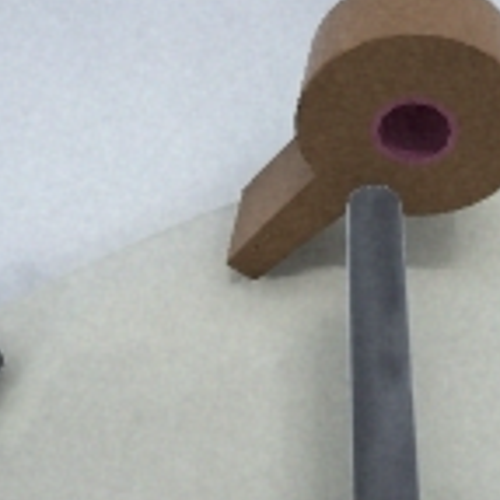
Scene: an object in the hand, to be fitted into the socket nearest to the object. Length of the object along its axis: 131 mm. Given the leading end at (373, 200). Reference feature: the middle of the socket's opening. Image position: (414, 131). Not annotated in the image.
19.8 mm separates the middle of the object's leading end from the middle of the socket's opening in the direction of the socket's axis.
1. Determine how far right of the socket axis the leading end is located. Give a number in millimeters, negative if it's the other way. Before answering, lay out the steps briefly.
Leading end at (373, 200), socket at (414, 131)
Gap along the axis ≈ 19.8 mm
Pushed straight in, it lands at (377, 149)
Its miss has a component of 36.4 px left
Scale that way ≈ 4.64 px/mm
Offset = 36.4 / 4.64 = 7.8 mm
Final answer: -7.8
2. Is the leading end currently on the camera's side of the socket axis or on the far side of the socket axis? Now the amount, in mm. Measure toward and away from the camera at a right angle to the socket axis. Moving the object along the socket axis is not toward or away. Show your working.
Leading end at (373, 200), socket at (414, 131)
Gap along the axis ≈ 19.8 mm
Pushed straight in, it lands at (377, 149)
Its miss has a component of 18.6 px away from the camera
Scale that way ≈ 3.55 px/mm
Offset = 18.6 / 3.55 = 5.2 mm
Final answer: Far side, 5.2 mm
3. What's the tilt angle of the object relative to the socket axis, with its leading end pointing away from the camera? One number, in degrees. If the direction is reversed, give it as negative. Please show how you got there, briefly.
Leading end at (373, 200)
50 mm back along its center line: (382, 398)
If it were straight, that would be at (362, 379)
The difference has a component of 20.3 px away from the camera
At about 3.59 px/mm, that's 20.3 / 3.59 = 5.7 mm
Its tail end leans asin(5.7 / 50) = 7° that way, so its leading end points towards the camera
Final answer: -7
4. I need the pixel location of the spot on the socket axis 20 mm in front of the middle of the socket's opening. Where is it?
(413, 182)
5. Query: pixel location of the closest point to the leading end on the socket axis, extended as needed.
(413, 181)
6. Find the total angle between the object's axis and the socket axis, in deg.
8°
